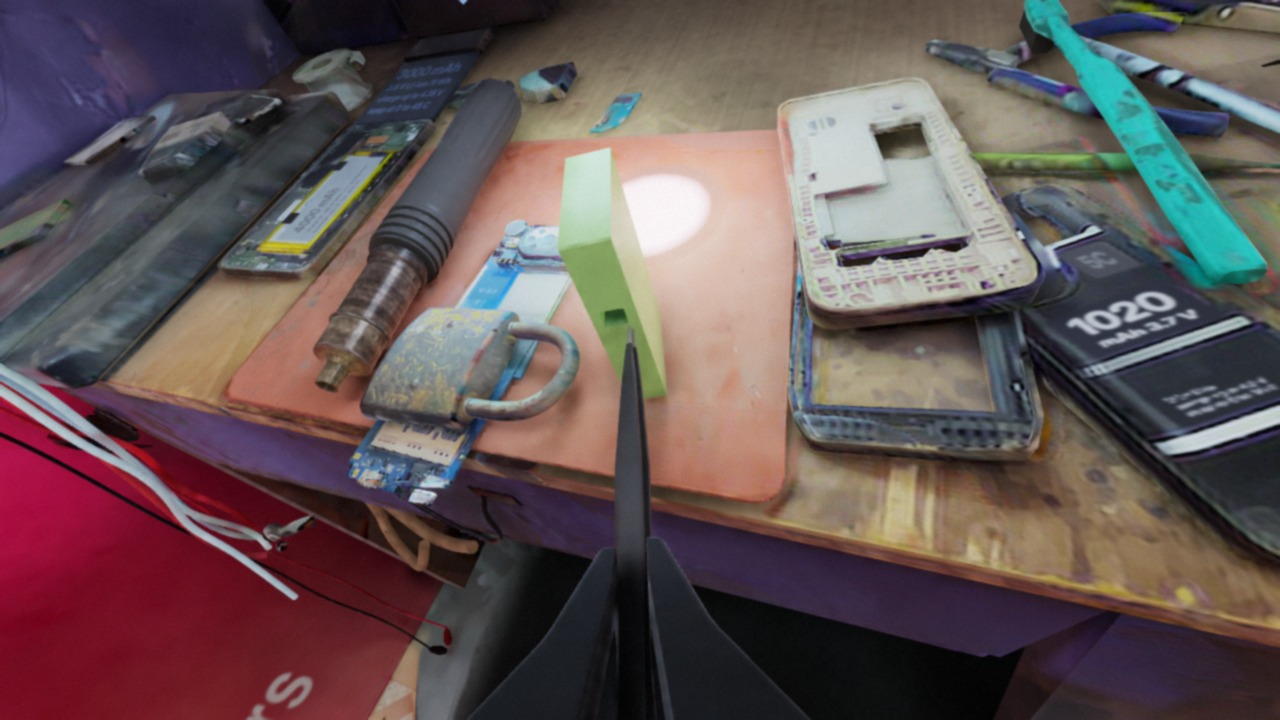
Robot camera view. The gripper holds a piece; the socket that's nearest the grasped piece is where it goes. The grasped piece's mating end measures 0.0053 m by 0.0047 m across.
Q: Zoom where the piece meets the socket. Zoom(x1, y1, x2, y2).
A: zoom(560, 280, 690, 410)
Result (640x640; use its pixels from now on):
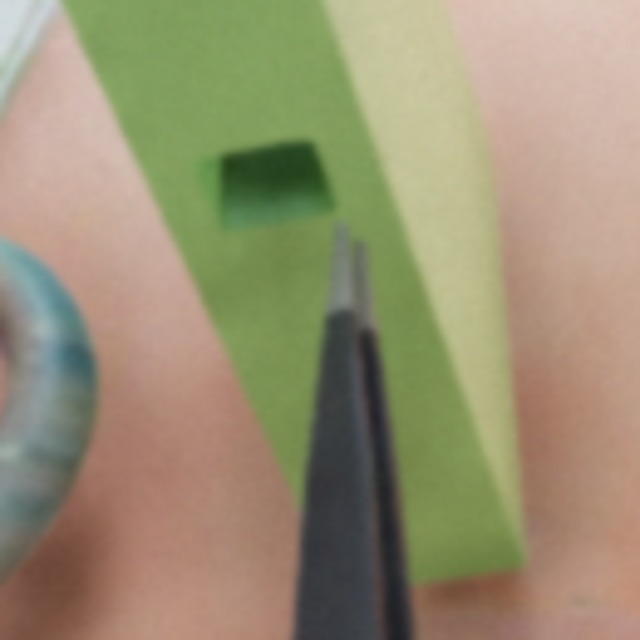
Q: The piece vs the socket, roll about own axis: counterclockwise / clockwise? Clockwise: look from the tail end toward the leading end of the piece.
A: counterclockwise
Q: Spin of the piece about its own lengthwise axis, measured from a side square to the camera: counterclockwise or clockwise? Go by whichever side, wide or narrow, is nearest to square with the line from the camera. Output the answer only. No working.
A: counterclockwise
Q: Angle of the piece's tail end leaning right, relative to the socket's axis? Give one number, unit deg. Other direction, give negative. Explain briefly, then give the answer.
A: Leading end at (351, 233)
20 mm back along its center line: (352, 516)
If it were straight, that would be at (361, 511)
The difference has a component of 8.8 px left
At about 18.46 px/mm, that's 8.8 / 18.46 = 0.5 mm
Its tail end leans asin(0.5 / 20) = 1° that way, so its leading end points right
Answer: -1
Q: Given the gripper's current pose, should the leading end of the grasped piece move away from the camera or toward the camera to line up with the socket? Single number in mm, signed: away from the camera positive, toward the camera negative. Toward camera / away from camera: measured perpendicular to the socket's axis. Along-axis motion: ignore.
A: -2.7
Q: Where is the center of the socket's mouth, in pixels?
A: (265, 186)
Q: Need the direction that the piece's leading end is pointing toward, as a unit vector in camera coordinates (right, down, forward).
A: [-0.01, -0.81, 0.59]
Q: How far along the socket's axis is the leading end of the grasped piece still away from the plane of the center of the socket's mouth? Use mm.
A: 1.4 mm
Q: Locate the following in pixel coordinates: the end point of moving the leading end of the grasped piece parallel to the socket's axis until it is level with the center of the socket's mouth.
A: (350, 216)
